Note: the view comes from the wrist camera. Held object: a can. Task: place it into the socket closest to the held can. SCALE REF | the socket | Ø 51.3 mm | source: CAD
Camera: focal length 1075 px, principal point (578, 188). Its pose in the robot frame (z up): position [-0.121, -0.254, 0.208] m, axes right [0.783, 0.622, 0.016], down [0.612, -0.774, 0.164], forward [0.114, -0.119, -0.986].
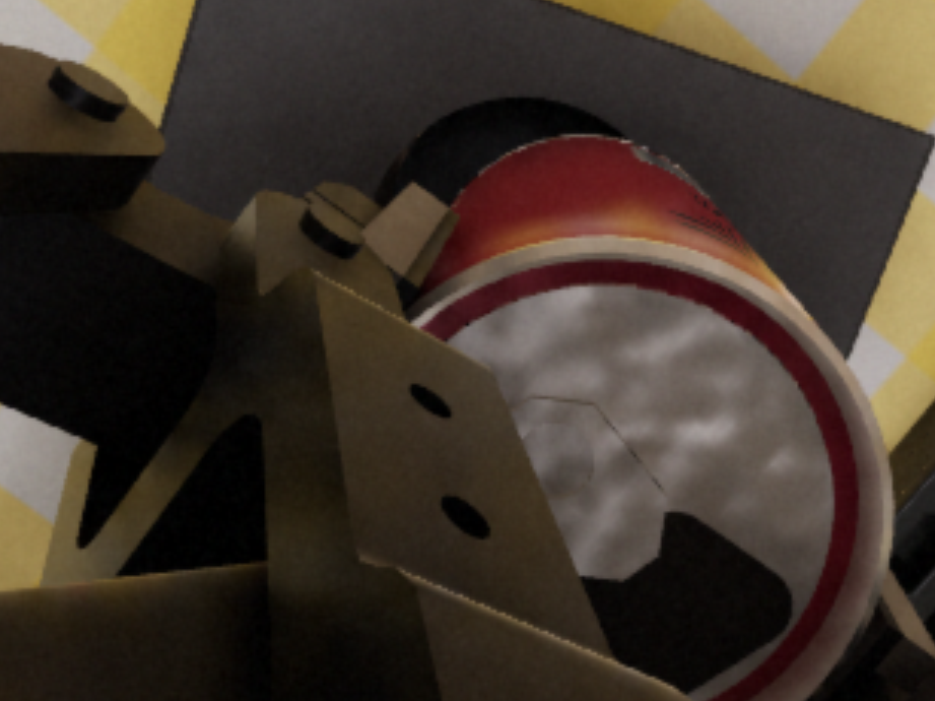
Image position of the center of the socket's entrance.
(521, 253)
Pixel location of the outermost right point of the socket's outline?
(677, 253)
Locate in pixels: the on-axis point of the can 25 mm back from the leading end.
(585, 329)
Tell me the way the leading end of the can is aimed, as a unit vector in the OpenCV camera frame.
[-0.02, -0.15, 0.99]
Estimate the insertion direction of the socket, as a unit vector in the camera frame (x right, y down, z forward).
[-0.02, -0.16, 0.99]
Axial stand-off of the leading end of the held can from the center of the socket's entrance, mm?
Can't tell exactly from nearly end-on: probably 0 to 4 mm. A look from the side would settle it.
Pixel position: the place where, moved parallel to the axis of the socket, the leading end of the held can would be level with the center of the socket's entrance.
(582, 284)
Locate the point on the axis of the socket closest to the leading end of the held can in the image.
(521, 255)
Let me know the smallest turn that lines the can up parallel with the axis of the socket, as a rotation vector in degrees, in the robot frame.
[1, 0, 0]
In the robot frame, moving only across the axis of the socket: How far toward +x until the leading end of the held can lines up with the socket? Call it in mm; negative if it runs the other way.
-11.1
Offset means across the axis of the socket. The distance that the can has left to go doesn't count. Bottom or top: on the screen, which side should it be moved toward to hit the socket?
top
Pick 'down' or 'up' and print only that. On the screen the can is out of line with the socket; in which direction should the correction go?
up
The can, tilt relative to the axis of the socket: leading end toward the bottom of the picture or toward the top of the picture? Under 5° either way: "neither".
neither
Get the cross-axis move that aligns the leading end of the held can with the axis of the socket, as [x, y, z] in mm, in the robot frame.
[-11.1, -2.0, 0.0]
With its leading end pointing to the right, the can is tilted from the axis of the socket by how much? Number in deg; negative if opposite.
0
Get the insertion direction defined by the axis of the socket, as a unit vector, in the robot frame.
[0.00, 0.00, -1.00]
